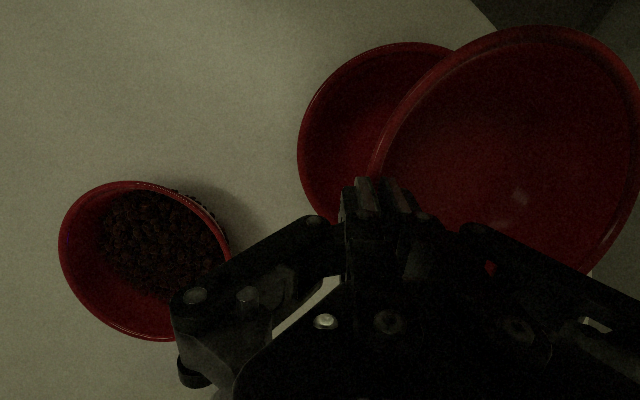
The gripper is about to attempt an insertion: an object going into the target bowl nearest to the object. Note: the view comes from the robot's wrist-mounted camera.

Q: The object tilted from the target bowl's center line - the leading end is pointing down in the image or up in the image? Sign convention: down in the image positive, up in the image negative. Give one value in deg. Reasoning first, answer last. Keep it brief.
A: Leading end at (453, 170)
50 mm back along its center line: (503, 192)
If it were straight, that would be at (481, 192)
The difference has a component of 1.2 px down in the image
At about 1.78 px/mm, that's 1.2 / 1.78 = 0.7 mm
Its tail end leans asin(0.7 / 50) = 1° that way, so its leading end points up in the image
Final answer: -1
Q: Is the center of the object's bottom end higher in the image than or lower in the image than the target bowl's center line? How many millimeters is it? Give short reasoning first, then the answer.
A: Leading end at (453, 170), target bowl at (401, 157)
Gap along the axis ≈ 33.8 mm
Pushed straight in, it lands at (440, 160)
Its miss has a component of 2.7 px down in the image
Scale that way ≈ 1.28 px/mm
Offset = 2.7 / 1.28 = 2.1 mm
Final answer: 2.1 mm lower
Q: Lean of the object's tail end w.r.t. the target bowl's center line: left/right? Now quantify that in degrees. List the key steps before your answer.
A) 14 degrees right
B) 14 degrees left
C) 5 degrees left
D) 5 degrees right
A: Leading end at (453, 170)
50 mm back along its center line: (503, 192)
If it were straight, that would be at (481, 192)
The difference has a component of 22.9 px right
At about 1.89 px/mm, that's 22.9 / 1.89 = 12.1 mm
Its tail end leans asin(12.1 / 50) = 14° that way, so its leading end points left
Final answer: A
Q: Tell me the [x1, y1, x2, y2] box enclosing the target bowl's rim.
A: [302, 48, 505, 247]
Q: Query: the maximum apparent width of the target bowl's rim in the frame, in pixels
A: 207
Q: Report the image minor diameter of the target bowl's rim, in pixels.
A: 194
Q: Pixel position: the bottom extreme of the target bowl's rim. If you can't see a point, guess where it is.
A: (395, 248)
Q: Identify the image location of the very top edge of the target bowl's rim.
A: (409, 48)
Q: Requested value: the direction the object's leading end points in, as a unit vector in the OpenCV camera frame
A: [-0.19, -0.32, 0.93]
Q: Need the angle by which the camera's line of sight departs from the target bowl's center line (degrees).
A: 15
